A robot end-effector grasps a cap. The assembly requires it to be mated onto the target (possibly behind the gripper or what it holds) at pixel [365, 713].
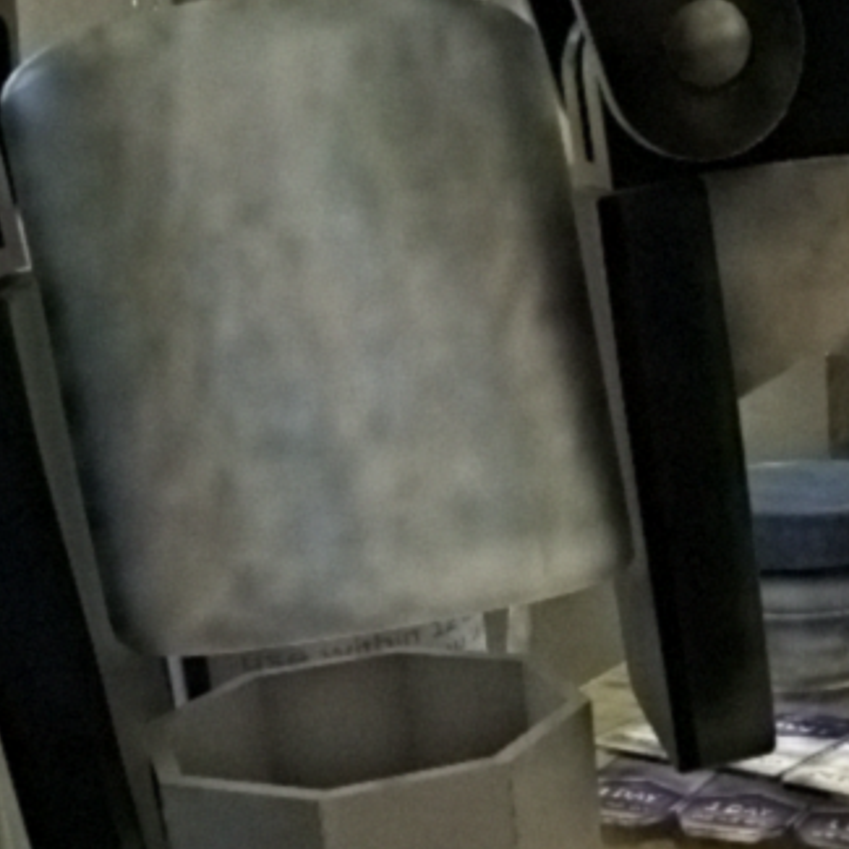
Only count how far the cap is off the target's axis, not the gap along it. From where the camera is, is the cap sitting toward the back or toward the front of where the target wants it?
back

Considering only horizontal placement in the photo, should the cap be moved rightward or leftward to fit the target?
It should be moved leftward.

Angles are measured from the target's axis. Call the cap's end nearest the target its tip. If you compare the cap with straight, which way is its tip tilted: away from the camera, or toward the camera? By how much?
Toward the camera, 11 degrees

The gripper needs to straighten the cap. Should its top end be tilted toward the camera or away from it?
toward

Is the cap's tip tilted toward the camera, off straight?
Yes.

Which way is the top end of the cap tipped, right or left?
It's tipped left.
